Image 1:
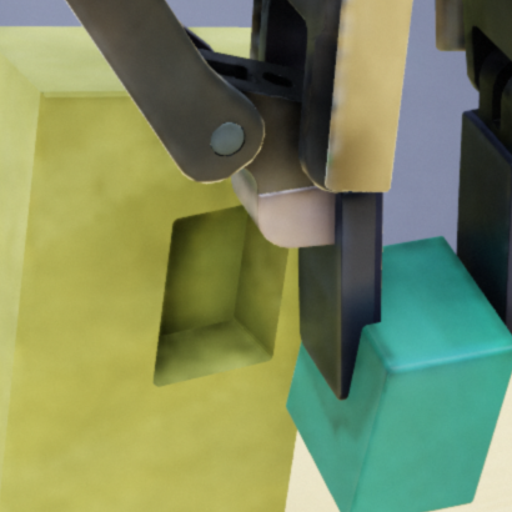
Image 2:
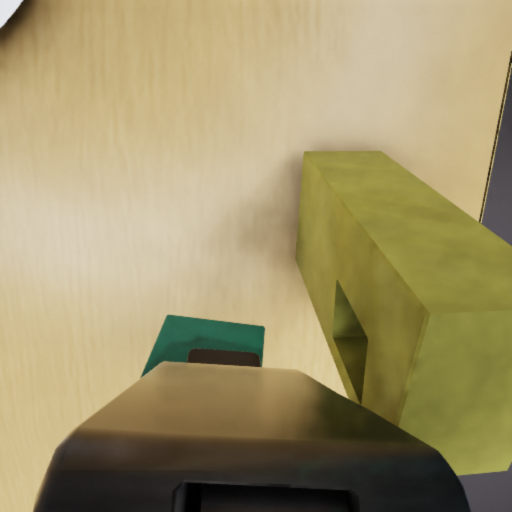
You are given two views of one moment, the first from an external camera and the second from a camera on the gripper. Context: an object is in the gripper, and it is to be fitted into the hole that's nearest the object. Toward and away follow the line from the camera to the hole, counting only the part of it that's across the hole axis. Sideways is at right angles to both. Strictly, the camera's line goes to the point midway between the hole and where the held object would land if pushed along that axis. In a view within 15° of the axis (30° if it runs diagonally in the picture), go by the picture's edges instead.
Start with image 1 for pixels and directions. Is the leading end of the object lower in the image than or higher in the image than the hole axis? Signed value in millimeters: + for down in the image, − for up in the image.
-13.0
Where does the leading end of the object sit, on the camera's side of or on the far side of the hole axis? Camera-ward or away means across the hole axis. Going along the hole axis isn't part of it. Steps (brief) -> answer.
Image 1: leading end at (362, 321), hole at (224, 291)
Image 2: leading end at (259, 385), hole at (347, 337)
Let g be the gap along the axis, d the offset away from image 1's camera, and s the offset downward in image 1
s ≈ -13.0 mm
In image 1 it looks 19.8 mm out along the axis: 0.55 g + 0.83 d + 0.02 s = 19.8
In image 2 it looks 29.2 mm out along the axis: 0.95 g + 0.3 d + 0.04 s = 29.2
Solving: g = 29.9 mm, d = 4.3 mm
Answer: far side
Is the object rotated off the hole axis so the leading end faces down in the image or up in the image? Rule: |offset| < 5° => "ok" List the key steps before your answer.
Leading end at (362, 321)
30 mm back along its center line: (428, 427)
If it were straight, that would be at (446, 398)
The difference has a component of 32.9 px down in the image
At about 6.36 px/mm, that's 32.9 / 6.36 = 5.2 mm
Its rear end leans asin(5.2 / 30) = 10° that way, so its leading end points up in the image
Answer: up
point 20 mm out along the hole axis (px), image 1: (269, 337)
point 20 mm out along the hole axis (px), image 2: (288, 340)
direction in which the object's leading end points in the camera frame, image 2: [0.99, 0.11, -0.02]
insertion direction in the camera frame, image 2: [0.99, -0.03, 0.10]
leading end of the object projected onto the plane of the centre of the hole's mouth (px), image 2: (349, 379)
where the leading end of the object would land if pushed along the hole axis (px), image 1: (289, 254)
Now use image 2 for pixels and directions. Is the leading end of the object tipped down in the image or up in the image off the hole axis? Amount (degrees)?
down, 10°
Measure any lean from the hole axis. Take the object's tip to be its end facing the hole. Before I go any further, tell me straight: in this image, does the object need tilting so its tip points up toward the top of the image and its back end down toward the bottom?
Yes
